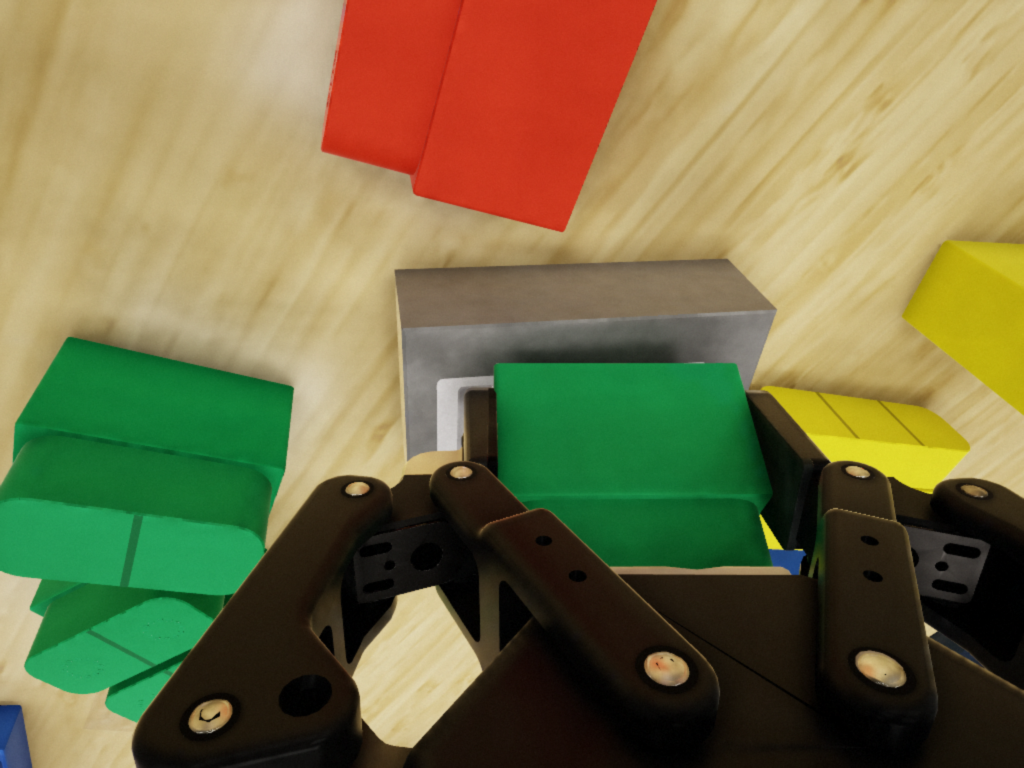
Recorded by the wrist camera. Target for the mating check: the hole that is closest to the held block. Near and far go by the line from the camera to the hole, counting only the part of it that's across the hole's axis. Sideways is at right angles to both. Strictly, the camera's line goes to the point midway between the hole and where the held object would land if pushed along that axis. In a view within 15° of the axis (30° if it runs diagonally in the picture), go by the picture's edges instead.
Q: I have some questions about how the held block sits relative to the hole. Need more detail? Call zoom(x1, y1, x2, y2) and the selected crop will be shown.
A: zoom(290, 120, 850, 680)
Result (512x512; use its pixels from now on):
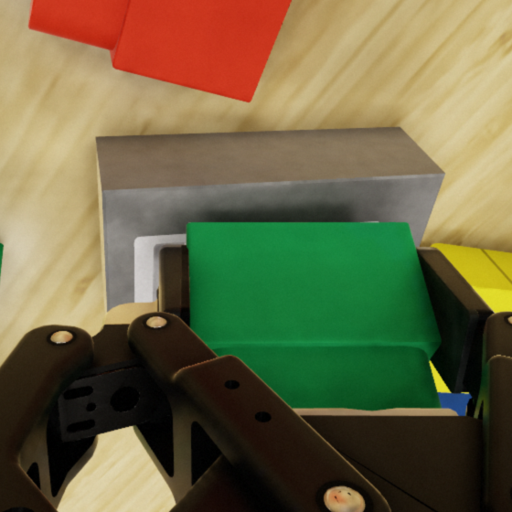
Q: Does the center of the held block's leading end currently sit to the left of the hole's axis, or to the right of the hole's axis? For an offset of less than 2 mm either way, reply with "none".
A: right
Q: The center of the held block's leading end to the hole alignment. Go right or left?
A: left
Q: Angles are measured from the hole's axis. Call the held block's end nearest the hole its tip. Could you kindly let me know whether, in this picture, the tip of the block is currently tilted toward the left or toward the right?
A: The tip is tilted toward the right.
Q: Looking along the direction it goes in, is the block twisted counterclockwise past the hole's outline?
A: Yes.
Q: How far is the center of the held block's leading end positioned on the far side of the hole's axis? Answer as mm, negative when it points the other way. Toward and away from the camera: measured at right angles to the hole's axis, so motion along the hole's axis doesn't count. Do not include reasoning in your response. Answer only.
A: -15.0
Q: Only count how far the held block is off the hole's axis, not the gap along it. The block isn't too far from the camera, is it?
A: No, it isn't.
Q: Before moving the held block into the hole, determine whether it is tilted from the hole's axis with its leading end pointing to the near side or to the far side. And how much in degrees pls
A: 11° to the near side
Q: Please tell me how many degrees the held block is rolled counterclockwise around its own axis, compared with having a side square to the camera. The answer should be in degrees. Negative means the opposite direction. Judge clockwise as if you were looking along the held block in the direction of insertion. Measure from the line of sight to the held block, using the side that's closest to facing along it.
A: -13
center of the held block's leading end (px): (290, 254)
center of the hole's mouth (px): (254, 280)
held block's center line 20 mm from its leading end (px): (298, 312)
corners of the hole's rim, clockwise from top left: (153, 244), (362, 229), (339, 311), (152, 329)
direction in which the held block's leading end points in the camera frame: [-0.02, -0.80, 0.60]
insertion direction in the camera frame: [-0.19, -0.60, 0.77]
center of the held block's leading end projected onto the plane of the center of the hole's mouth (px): (279, 232)
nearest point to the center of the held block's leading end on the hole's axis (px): (264, 303)
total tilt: 18°
